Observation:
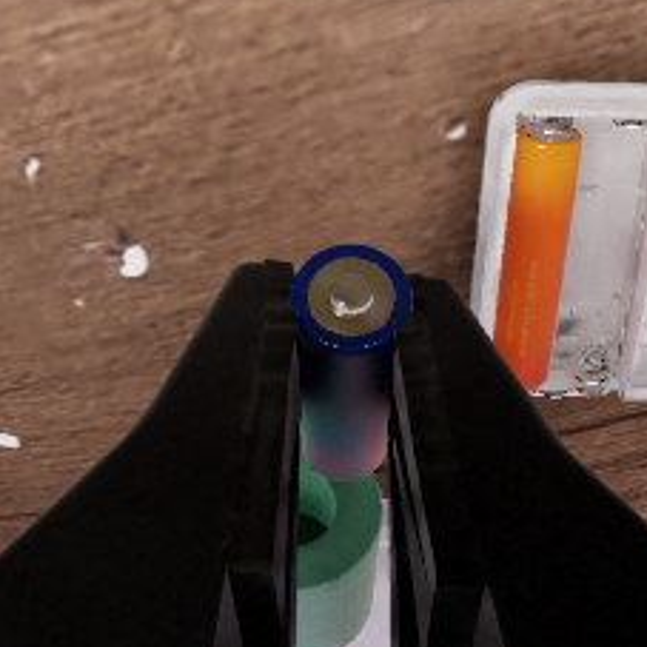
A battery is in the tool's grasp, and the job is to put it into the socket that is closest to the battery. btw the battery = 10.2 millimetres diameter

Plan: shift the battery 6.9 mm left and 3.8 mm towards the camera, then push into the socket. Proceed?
Not yet. Swing the battery's tail end 10 degrees away from the camera, pivoting on its leading end. Then make that move, and slide it straight in.
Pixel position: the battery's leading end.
[344, 442]
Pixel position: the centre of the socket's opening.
[290, 505]
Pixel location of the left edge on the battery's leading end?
[301, 443]
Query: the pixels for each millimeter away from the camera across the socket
7.1
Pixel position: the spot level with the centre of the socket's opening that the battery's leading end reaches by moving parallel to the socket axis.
[343, 476]
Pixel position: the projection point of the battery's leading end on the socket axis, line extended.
[287, 472]
